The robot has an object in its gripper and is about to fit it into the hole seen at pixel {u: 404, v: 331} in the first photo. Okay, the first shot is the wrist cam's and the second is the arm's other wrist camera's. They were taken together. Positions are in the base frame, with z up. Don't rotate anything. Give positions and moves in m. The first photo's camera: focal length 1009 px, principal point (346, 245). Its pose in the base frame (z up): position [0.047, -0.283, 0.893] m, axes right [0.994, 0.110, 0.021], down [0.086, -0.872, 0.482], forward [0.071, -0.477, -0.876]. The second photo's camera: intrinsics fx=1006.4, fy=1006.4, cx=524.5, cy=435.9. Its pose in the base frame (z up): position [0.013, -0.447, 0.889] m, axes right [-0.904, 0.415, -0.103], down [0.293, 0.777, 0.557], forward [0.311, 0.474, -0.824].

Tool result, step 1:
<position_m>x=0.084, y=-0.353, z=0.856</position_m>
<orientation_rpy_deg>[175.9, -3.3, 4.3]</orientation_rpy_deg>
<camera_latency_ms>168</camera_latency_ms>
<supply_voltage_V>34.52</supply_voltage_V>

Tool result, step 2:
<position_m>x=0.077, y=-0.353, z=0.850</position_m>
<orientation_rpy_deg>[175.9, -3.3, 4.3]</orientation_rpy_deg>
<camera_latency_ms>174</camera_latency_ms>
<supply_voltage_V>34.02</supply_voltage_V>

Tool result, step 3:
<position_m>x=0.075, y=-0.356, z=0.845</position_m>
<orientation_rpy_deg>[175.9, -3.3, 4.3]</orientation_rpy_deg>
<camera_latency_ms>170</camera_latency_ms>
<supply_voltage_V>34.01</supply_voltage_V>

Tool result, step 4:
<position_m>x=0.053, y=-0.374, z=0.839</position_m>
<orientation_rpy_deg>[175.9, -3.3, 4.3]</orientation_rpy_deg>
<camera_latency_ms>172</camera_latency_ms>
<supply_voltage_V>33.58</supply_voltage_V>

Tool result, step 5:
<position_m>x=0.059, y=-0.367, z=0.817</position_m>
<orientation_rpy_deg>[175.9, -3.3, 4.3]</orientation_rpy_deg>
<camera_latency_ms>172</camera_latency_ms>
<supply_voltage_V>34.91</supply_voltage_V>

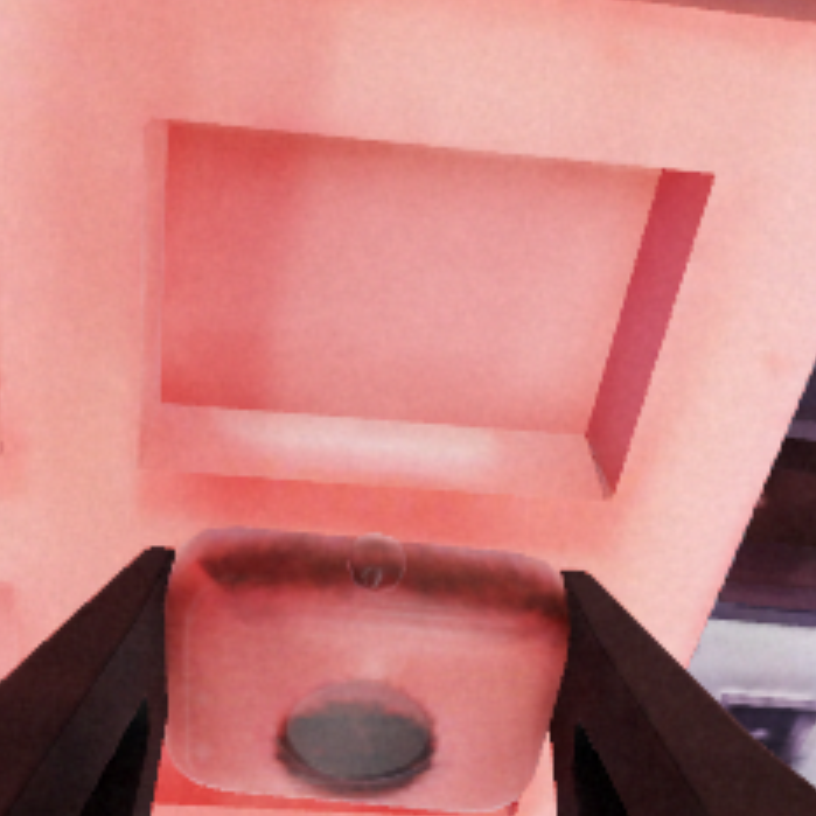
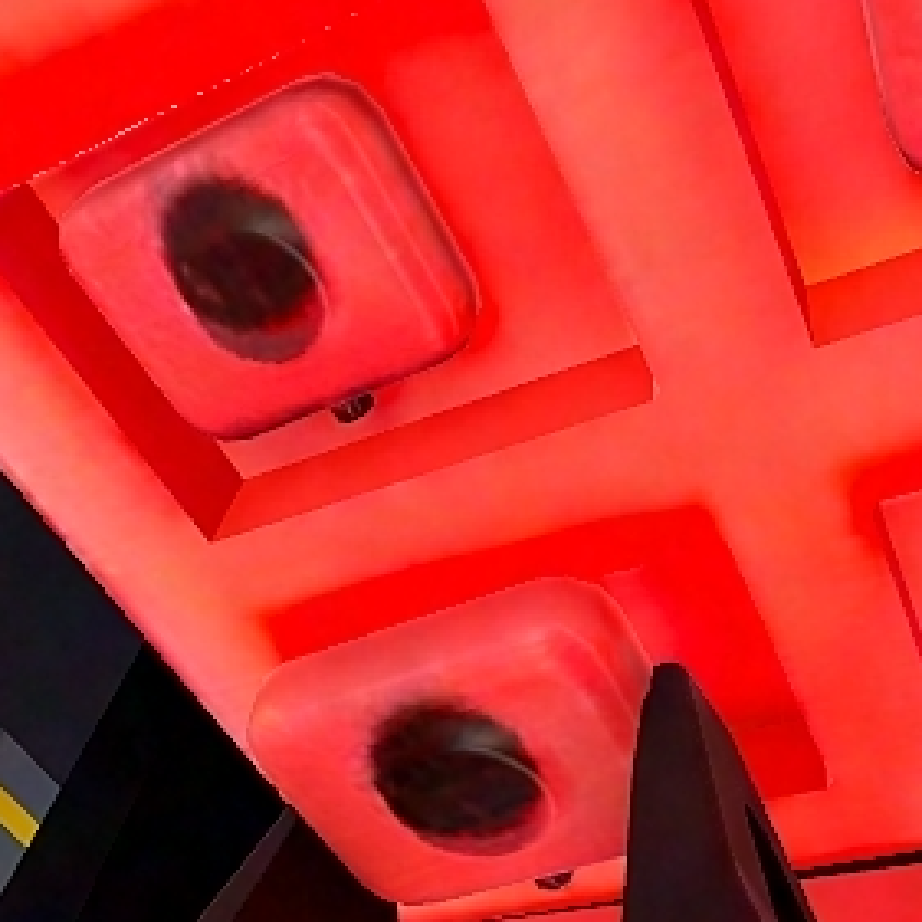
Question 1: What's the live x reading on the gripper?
0.059
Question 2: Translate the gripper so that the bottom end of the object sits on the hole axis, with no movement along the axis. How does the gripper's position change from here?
x=0.003, y=0.027, z=0.000
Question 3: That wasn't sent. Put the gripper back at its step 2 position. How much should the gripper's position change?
x=0.018, y=0.014, z=0.033
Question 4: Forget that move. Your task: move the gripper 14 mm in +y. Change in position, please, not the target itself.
x=0.000, y=0.014, z=0.000
